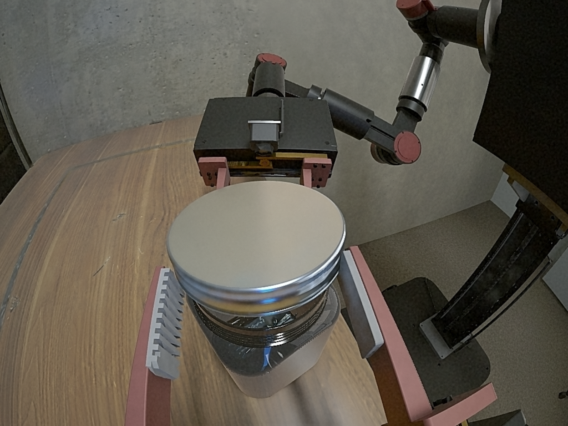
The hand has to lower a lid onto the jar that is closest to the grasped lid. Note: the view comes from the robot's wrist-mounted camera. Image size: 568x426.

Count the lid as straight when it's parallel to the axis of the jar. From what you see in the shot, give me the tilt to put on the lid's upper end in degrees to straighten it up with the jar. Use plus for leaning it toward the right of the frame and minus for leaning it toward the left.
3.2°
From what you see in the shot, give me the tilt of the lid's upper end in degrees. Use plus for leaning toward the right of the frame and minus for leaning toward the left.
-3.2°
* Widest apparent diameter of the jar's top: 142 px
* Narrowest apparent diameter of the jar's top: 112 px
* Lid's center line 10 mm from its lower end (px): [255, 230]
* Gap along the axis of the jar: 14.0 mm
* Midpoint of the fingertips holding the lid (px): [257, 274]
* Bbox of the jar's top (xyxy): [189, 217, 330, 330]
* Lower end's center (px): [257, 246]
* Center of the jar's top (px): [258, 264]
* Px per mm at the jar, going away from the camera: 1.5
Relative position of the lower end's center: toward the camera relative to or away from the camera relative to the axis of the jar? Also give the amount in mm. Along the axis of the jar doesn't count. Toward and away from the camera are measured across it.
0.3 mm toward
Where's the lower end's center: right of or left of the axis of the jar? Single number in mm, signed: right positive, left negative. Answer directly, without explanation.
0.3
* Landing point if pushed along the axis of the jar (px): [258, 264]
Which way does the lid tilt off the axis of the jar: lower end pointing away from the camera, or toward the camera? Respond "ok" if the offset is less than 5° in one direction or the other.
Toward
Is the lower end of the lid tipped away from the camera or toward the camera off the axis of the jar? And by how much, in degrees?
6.7° toward
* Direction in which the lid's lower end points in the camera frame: [0.04, 0.84, 0.55]
